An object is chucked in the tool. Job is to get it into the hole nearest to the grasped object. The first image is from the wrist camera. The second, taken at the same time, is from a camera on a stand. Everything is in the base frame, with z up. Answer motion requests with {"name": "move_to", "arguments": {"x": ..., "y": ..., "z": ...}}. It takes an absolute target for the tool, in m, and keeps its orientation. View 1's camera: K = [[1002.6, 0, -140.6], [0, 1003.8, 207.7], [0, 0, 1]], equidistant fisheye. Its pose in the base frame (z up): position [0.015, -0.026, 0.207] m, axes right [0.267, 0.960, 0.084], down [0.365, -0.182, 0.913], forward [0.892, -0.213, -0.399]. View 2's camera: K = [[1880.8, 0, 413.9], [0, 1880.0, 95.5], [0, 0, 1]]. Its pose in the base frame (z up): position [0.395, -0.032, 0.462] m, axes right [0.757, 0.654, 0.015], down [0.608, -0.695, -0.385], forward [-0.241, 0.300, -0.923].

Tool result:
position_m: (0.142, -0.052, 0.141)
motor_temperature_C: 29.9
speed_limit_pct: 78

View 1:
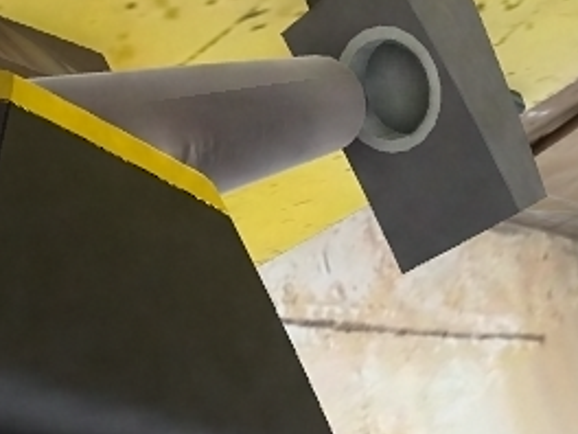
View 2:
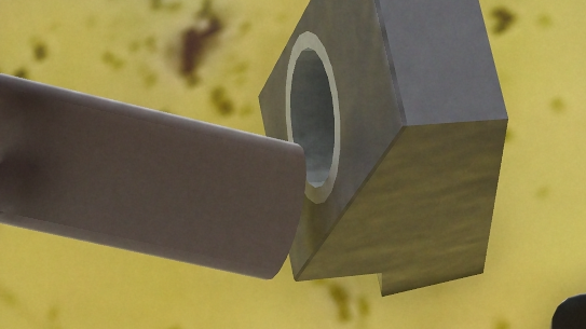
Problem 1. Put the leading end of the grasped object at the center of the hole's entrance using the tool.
{"name": "move_to", "arguments": {"x": 0.133, "y": -0.032, "z": 0.144}}
